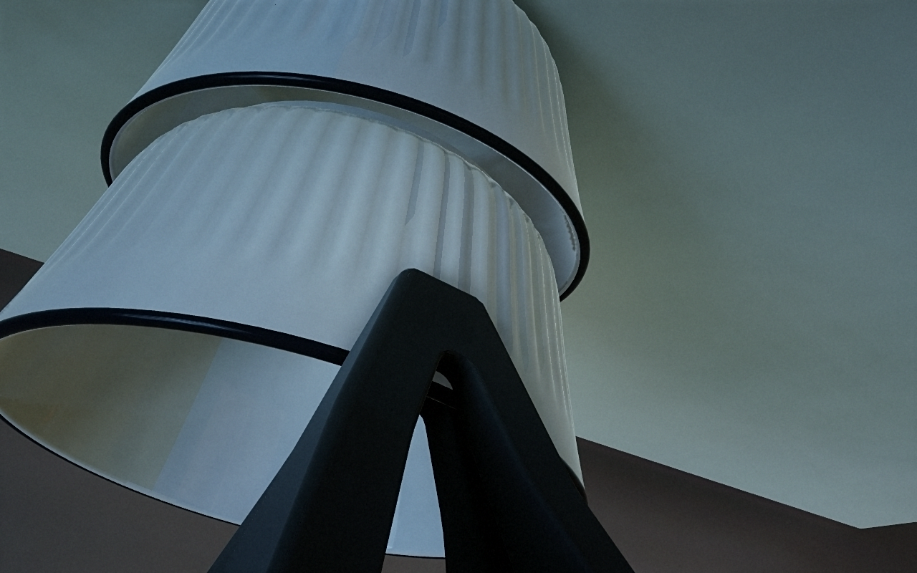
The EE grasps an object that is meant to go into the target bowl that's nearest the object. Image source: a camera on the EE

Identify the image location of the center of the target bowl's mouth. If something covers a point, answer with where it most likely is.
(346, 233)

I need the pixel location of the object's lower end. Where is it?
(354, 212)

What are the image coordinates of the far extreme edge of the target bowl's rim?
(326, 317)

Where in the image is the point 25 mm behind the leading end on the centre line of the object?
(325, 313)

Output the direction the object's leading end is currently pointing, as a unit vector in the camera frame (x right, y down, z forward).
[0.18, -0.85, 0.49]

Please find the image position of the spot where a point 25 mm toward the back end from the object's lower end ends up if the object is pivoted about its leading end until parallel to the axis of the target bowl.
(329, 317)

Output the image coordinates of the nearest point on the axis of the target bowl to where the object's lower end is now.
(343, 246)

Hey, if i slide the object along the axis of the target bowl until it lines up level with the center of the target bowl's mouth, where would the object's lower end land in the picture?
(357, 199)

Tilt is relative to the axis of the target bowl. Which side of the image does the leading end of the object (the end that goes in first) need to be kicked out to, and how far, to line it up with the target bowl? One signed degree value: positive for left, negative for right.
2°

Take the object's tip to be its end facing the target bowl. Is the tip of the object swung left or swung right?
It's swung right.

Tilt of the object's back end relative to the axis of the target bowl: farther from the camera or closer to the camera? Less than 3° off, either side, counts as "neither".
Closer

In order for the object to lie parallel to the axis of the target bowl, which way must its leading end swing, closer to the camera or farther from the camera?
Closer

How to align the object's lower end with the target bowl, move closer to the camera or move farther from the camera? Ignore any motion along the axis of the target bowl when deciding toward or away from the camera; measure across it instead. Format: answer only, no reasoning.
Farther

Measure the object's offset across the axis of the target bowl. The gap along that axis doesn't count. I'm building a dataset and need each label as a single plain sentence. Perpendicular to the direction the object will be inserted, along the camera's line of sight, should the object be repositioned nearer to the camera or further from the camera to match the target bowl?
It should be repositioned further from the camera.
